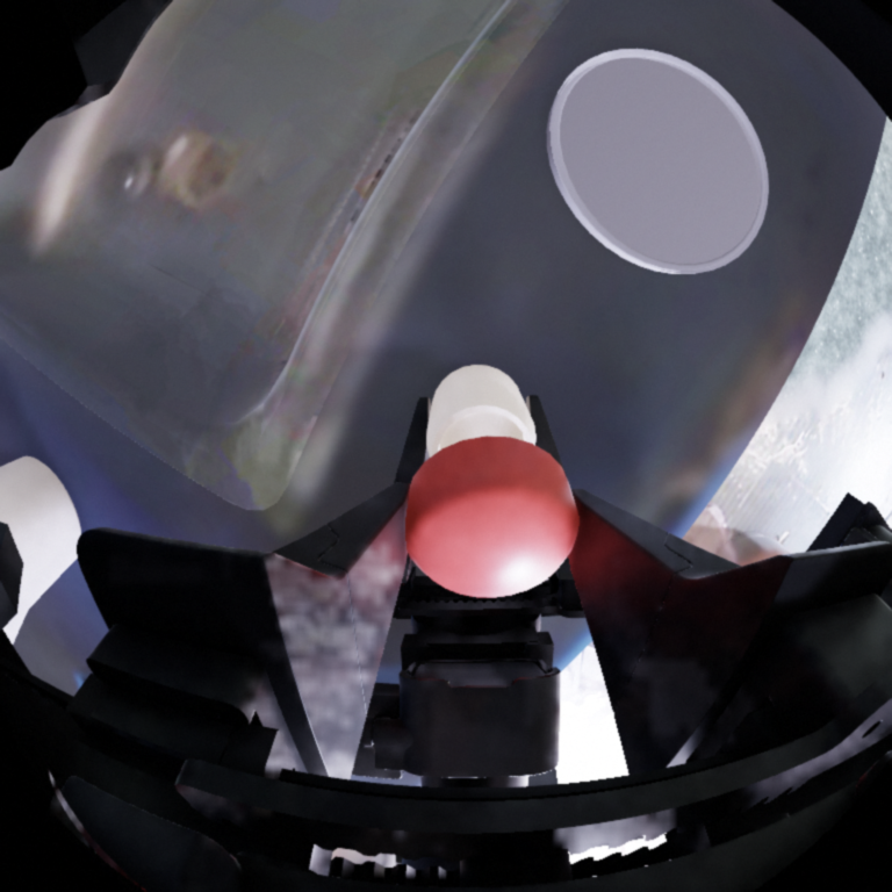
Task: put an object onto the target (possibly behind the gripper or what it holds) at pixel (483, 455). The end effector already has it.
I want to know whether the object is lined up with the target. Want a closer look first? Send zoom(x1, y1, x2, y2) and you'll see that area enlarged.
zoom(290, 320, 610, 640)
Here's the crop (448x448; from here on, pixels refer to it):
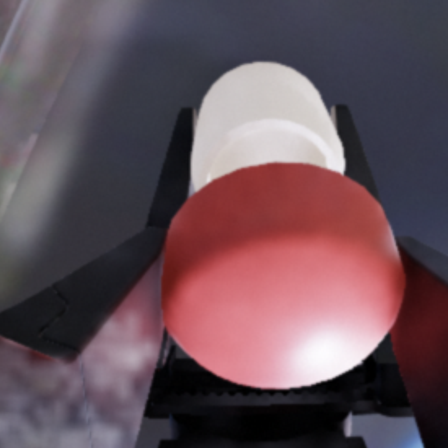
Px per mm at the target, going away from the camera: 4.0
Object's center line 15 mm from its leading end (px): (284, 319)
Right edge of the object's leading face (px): (392, 245)
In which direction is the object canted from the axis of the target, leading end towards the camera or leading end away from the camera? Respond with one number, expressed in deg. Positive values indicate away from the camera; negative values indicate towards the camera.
-14
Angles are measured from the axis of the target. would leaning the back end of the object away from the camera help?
no
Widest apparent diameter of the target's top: 145 px
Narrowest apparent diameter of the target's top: 133 px
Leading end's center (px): (278, 258)
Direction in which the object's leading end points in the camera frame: [0.02, -0.56, 0.83]
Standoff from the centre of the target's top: 34 mm
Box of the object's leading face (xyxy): [164, 161, 391, 333]
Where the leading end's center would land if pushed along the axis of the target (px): (271, 190)
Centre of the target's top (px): (270, 189)
